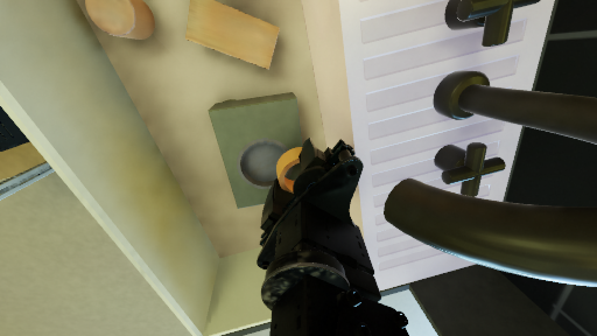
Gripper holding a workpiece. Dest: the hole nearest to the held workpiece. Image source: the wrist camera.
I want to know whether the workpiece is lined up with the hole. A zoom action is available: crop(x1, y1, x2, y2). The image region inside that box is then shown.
crop(190, 50, 390, 250)
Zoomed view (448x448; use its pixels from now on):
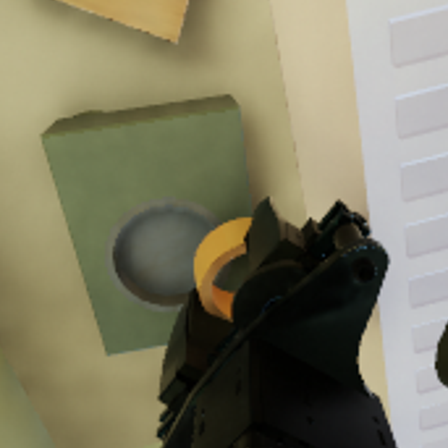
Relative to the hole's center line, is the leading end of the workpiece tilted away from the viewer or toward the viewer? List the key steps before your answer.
If it were straight, the workpiece would be seen about 27° from end-on
It's seen about 39° from end-on
Its back end leans 39 - 27 = 12° away from the viewer, so its leading end points toward the viewer
Answer: toward
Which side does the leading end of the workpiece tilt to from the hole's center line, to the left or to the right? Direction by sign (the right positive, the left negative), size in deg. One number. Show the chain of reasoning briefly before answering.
Leading end at (244, 261)
10 mm back along its center line: (250, 277)
If it were straight, that would be at (248, 273)
The difference has a component of 1.8 px to the right
At about 2.66 px/mm, that's 1.8 / 2.66 = 0.7 mm
Its back end leans asin(0.7 / 10) = 4° that way, so its leading end points to the left
Answer: -4
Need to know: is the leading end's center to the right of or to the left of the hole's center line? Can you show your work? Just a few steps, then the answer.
Leading end at (244, 261), hole at (169, 258)
Gap along the axis ≈ 10.1 mm
Pushed straight in, it lands at (241, 250)
Its miss has a component of 71.9 px to the right
Scale that way ≈ 2.47 px/mm
Offset = 71.9 / 2.47 = 29.1 mm
Answer: right
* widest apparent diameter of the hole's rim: 112 px
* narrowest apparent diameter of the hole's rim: 100 px
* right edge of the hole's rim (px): (224, 249)
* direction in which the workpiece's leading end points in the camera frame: [-0.22, -0.59, 0.77]
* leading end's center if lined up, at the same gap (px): (169, 269)
